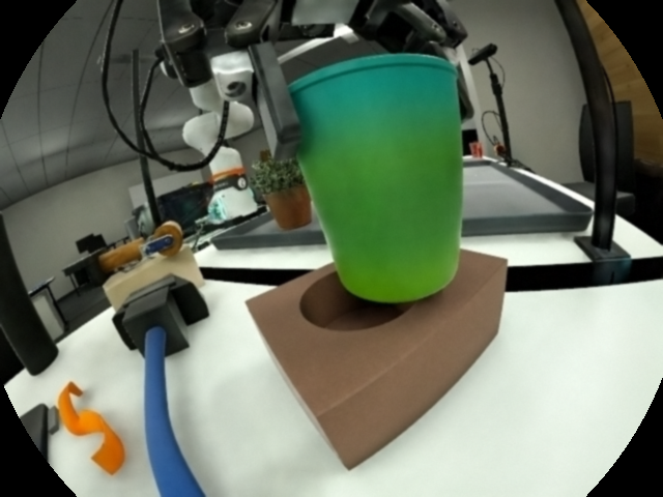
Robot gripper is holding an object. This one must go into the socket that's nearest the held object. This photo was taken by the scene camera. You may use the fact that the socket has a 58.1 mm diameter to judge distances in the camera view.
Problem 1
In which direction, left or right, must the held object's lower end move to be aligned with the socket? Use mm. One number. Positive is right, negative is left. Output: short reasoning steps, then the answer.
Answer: Leading end at x=398, y=268, socket at x=359, y=290
Gap along the axis ≈ 9.2 mm
Pushed straight in, it lands at x=400, y=286
Its miss has a component of 41.6 px right
Scale that way ≈ 2.16 px/mm
Offset = 41.6 / 2.16 = 19.3 mm
Answer: -19.3
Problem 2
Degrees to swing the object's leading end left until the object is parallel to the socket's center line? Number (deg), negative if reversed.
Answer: 0
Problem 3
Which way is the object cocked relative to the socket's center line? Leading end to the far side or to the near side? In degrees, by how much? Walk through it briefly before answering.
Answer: If it were straight, the object would be seen about 63° from end-on
It's seen about 60° from end-on
Its top leans 63 - 60 = 3° to the near side, so its leading end points to the far side
Answer: 3° to the far side
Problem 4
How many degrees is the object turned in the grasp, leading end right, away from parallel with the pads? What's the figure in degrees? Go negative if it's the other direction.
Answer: 0
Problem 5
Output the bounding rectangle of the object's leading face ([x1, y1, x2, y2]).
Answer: [341, 243, 456, 305]
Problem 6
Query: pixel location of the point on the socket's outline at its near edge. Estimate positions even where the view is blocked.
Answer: x=359, y=330
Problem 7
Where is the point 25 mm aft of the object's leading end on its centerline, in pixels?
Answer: x=391, y=214
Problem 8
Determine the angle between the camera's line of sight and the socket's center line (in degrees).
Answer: 60
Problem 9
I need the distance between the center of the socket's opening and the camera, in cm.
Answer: 11.6 cm
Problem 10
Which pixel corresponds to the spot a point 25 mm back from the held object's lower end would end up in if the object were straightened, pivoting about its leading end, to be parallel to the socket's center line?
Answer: x=390, y=213
